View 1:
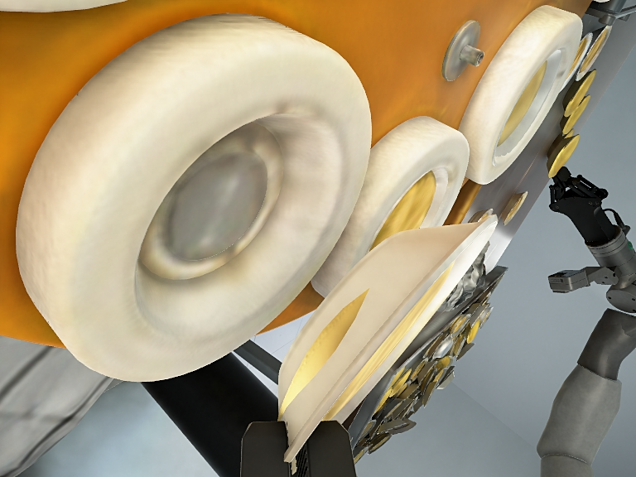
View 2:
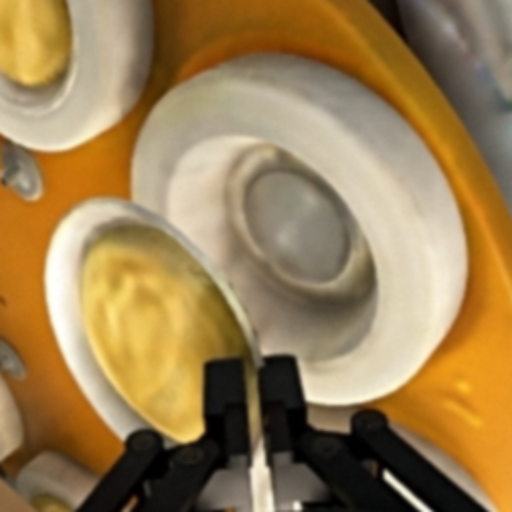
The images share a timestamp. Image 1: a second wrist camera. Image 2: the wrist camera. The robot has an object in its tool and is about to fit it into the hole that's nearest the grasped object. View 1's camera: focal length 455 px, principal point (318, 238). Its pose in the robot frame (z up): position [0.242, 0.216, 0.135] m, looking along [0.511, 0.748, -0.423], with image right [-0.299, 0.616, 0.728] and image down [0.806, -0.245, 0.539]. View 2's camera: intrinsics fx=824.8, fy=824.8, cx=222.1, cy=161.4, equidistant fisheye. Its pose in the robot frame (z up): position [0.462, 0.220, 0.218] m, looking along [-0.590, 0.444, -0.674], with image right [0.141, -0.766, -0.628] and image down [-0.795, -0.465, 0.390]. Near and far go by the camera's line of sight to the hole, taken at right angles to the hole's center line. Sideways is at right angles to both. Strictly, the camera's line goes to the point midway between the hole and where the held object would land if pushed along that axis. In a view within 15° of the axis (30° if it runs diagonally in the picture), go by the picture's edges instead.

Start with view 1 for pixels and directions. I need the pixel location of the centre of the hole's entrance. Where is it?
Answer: (252, 233)
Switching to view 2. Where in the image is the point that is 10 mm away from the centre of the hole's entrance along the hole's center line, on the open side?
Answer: (244, 273)
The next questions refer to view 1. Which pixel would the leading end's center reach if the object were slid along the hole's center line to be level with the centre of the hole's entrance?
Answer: (251, 232)
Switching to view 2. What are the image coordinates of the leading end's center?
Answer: (185, 323)
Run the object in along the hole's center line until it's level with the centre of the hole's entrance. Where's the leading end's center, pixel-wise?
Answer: (268, 258)
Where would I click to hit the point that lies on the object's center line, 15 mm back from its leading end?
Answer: (142, 349)
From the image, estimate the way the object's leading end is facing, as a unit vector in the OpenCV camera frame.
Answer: [0.65, -0.29, 0.70]
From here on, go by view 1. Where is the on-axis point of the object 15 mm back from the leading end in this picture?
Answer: (395, 350)
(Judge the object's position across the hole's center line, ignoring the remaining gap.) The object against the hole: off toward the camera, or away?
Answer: toward the camera
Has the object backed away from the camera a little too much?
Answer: No
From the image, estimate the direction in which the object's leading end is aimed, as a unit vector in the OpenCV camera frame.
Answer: [-0.73, -0.60, 0.33]
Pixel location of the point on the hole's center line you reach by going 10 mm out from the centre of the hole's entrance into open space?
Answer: (277, 253)
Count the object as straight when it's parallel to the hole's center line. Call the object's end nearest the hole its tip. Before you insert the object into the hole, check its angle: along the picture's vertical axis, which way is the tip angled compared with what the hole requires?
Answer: Up
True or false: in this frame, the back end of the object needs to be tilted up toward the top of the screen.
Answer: True
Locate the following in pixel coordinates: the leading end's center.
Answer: (346, 308)
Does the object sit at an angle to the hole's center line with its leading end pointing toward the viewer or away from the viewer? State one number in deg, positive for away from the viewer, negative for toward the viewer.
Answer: -6
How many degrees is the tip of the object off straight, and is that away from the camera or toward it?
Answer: 6°, toward the camera
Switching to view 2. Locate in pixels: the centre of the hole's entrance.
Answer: (266, 256)
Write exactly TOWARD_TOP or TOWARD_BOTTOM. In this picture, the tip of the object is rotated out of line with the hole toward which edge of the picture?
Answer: TOWARD_BOTTOM
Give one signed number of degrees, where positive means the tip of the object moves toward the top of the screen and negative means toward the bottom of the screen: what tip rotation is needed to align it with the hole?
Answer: 5
